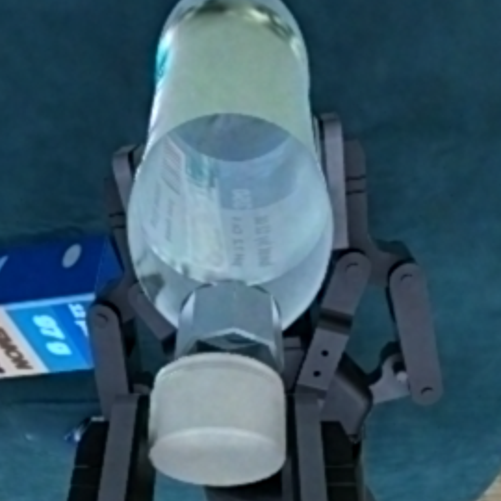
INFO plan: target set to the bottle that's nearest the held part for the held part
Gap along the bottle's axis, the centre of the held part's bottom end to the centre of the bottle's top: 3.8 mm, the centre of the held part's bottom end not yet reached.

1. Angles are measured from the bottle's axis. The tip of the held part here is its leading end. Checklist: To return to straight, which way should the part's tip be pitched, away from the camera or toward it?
The tip should be pitched 7° away from the camera.
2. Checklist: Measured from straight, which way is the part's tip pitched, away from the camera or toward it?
The tip is pitched 7° toward the camera.
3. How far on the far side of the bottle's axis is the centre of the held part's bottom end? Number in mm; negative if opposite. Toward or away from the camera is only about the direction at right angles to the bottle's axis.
3.6
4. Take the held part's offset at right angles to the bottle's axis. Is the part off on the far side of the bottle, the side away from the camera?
Yes
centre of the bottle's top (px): (229, 366)
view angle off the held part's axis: 59 degrees
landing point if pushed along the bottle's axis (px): (219, 375)
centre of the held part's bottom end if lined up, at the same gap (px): (229, 379)
